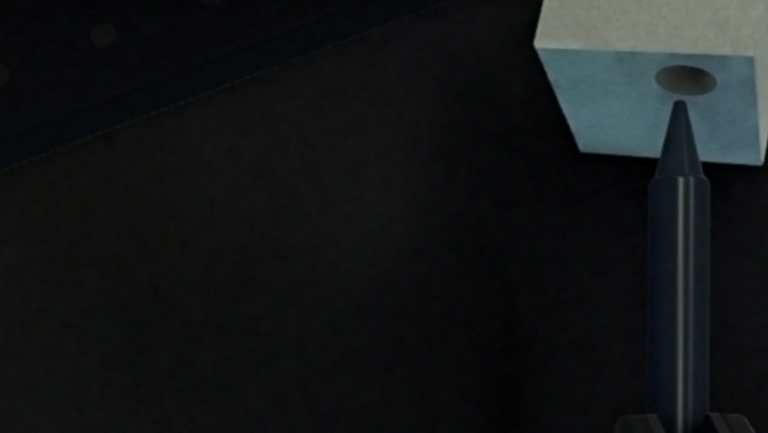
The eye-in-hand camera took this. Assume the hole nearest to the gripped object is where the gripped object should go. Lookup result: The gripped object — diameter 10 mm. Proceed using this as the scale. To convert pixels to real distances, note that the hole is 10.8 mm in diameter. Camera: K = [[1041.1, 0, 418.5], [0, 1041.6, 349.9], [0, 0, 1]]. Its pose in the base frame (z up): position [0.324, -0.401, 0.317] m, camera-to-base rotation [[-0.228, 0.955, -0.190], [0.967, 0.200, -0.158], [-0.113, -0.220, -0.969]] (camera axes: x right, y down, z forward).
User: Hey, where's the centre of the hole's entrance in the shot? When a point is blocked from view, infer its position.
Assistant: (685, 80)
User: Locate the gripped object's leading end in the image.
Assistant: (679, 101)
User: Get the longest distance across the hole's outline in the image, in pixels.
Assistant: 63
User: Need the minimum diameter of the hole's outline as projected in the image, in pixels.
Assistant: 30
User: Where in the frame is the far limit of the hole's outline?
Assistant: (682, 95)
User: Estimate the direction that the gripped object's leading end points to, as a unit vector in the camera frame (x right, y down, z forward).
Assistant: [0.04, -0.99, 0.12]
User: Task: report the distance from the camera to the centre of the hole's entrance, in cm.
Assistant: 19.6 cm
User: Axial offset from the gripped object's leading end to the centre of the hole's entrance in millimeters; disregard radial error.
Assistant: 7.2 mm
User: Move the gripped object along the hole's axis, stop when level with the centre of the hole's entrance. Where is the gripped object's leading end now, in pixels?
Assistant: (687, 63)
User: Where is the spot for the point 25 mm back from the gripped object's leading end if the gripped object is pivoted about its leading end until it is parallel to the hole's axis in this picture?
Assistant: (652, 238)
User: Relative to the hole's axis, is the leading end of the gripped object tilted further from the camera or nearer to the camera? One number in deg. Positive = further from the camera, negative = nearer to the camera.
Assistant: -6
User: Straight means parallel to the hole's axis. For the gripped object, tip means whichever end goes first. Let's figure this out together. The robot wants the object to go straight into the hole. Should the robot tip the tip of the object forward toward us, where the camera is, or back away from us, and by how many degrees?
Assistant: Back away from us, 6 degrees.
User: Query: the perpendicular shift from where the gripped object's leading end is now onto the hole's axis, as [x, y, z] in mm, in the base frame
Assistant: [0.0, 0.6, -6.2]
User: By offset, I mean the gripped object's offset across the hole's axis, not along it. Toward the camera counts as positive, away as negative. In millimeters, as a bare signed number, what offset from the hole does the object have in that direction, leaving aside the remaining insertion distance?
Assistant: 6.3
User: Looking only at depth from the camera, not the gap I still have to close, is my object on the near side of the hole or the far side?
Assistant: It's on the near side.
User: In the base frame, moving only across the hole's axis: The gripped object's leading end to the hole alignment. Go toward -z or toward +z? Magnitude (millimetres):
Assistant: 6.2 mm -z
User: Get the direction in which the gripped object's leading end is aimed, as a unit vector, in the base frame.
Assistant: [-0.98, -0.18, 0.10]
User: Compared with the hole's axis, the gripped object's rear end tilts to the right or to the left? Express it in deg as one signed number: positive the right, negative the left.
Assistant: 10
